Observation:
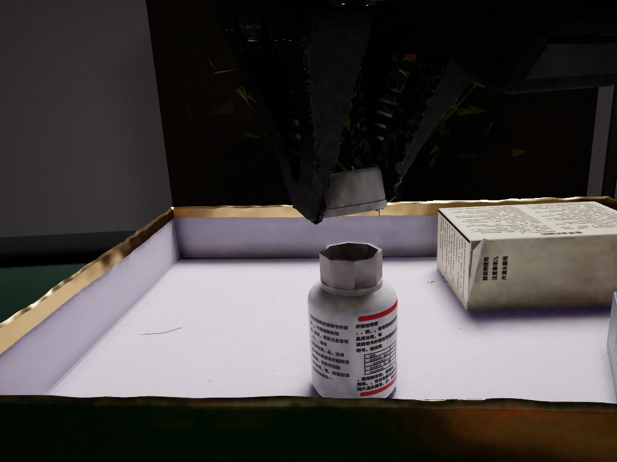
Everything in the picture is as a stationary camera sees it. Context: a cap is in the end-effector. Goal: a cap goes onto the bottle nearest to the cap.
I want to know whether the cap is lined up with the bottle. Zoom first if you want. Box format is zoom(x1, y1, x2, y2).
zoom(280, 170, 430, 320)
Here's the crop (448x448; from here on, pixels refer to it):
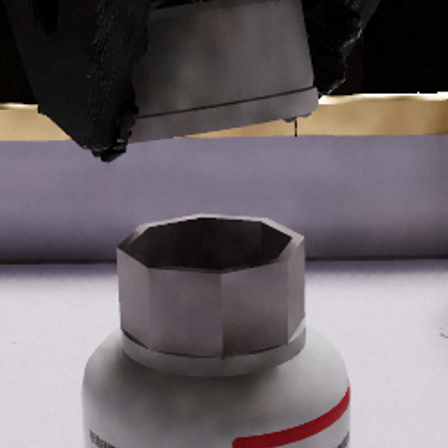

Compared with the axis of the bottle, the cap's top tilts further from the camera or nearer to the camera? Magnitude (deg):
further, 12°

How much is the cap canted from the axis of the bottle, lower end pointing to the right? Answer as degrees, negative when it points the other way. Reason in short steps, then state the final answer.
Lower end at [202, 127]
10 mm back along its center line: [190, 49]
If it were straight, that would be at [200, 50]
The difference has a component of 10.0 px to the left
At about 7.92 px/mm, that's 10.0 / 7.92 = 1.3 mm
Its top leans asin(1.3 / 10) = 7° that way, so its lower end points to the right
So: +7

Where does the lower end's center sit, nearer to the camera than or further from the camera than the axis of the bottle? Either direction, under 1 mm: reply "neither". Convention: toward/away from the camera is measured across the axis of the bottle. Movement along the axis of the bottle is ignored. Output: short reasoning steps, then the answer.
Lower end at [202, 127], bottle at [210, 242]
Gap along the axis ≈ 15.5 mm
Pushed straight on, it lands at [206, 241]
Its miss has a component of 0.2 px further from the camera
Scale that way ≈ 2.49 px/mm
Offset = 0.2 / 2.49 = 0.1 mm
So: neither

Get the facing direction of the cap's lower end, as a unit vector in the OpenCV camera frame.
[0.16, 0.98, 0.07]

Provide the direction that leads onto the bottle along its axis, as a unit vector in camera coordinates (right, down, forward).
[0.05, 0.96, 0.28]
